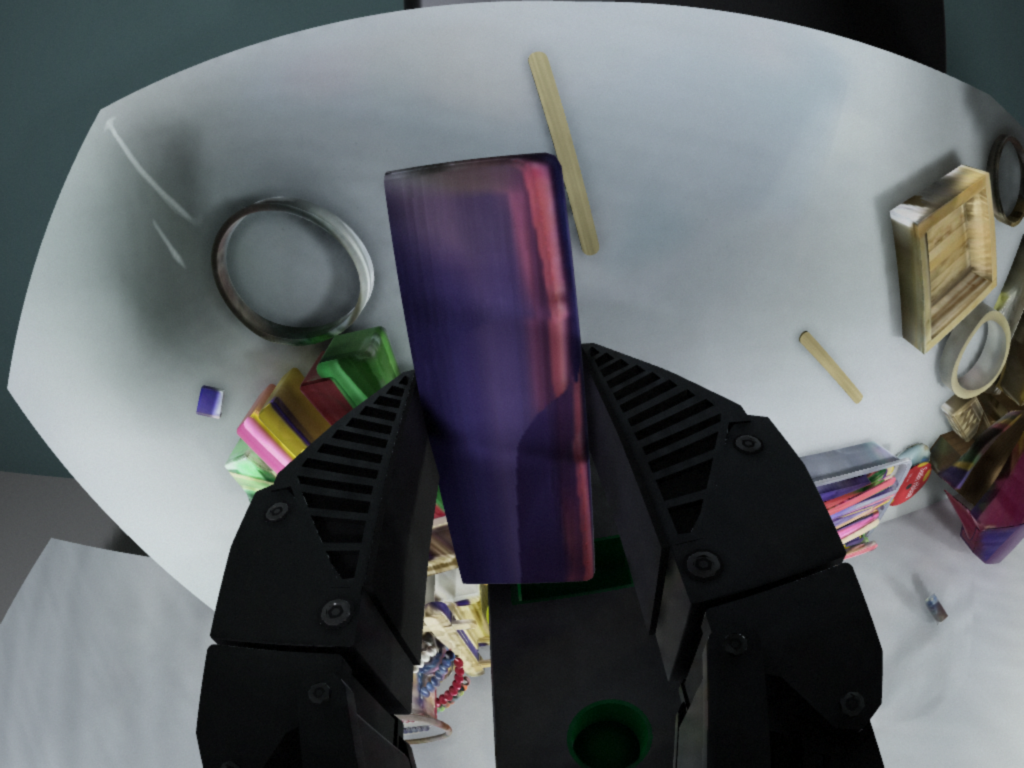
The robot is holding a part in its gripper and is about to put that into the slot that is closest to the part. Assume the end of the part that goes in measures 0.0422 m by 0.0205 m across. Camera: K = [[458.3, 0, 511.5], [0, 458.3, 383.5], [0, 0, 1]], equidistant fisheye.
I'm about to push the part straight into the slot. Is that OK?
Not yet. Tilt the part's tail end 5° nearer to the camera, pivoting on its leading end. Roll it 6° anticlockwise, as seen from its tail end. Move the part 16 mm to the right and 3 mm further from the camera. Then push it straight in.
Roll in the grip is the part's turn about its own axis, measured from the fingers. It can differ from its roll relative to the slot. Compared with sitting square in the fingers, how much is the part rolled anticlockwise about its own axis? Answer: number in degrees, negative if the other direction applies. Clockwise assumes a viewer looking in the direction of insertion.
-6
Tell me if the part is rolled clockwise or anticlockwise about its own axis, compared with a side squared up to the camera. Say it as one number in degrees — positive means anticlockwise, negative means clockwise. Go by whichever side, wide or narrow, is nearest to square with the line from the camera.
-7
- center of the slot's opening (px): (577, 567)
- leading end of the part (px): (529, 564)
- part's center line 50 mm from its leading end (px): (512, 441)
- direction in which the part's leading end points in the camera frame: [0.11, 0.89, 0.44]
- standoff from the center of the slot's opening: 9 mm
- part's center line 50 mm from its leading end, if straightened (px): (511, 452)
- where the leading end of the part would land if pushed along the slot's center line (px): (531, 579)
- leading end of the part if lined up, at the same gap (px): (577, 552)
